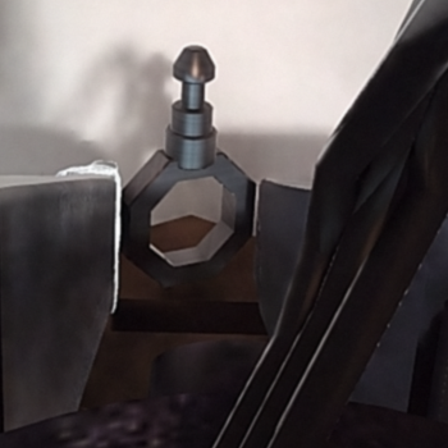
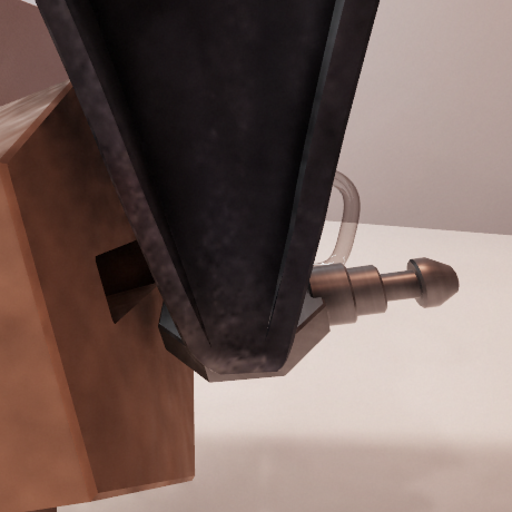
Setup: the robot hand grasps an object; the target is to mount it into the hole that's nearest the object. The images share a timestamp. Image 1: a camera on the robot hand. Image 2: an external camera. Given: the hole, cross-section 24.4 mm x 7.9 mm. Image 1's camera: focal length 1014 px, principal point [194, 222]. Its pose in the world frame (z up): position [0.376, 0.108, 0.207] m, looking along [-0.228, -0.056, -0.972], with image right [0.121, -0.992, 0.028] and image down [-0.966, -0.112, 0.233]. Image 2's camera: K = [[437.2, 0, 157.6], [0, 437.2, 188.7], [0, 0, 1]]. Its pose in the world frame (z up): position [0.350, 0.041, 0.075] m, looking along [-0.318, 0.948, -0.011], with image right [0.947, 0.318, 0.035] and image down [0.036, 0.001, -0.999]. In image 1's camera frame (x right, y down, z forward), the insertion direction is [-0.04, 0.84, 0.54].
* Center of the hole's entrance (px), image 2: [135, 271]
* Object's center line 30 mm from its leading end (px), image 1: [193, 92]
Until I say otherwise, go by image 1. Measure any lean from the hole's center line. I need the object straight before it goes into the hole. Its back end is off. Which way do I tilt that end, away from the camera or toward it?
Toward the camera.
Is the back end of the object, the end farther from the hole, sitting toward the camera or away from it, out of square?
Away from it
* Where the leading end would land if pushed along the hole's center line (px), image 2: [152, 319]
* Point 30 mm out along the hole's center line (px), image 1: [202, 139]
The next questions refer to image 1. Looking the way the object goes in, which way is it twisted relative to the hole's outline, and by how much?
Counterclockwise, 25.0°
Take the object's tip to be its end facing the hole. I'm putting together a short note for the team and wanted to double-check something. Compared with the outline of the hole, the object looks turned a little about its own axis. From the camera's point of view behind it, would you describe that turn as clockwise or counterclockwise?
Counterclockwise
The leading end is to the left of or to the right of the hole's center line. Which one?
Left
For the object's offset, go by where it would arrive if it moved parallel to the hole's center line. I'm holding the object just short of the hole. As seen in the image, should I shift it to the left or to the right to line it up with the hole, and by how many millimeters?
To the right, 1.6 mm
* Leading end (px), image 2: [165, 315]
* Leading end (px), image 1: [184, 276]
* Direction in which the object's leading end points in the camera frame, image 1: [-0.05, 0.89, 0.45]
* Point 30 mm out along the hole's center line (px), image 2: [355, 210]
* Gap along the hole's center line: 2.1 mm
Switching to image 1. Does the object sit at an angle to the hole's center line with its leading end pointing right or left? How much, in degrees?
0.0 deg
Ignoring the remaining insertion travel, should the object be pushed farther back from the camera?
No.
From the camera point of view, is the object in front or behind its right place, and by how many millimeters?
Behind, 7.2 mm
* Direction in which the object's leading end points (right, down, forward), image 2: [-0.95, 0.19, 0.24]
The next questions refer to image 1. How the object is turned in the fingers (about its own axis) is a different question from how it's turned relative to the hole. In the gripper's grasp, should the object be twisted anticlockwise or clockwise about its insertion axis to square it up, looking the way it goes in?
Clockwise
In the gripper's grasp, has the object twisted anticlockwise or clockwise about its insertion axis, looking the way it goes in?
Anticlockwise
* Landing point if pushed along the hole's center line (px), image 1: [183, 287]
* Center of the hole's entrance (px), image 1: [192, 316]
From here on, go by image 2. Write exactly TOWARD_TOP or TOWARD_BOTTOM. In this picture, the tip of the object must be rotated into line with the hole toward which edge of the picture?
TOWARD_BOTTOM
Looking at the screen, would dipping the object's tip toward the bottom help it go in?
Yes
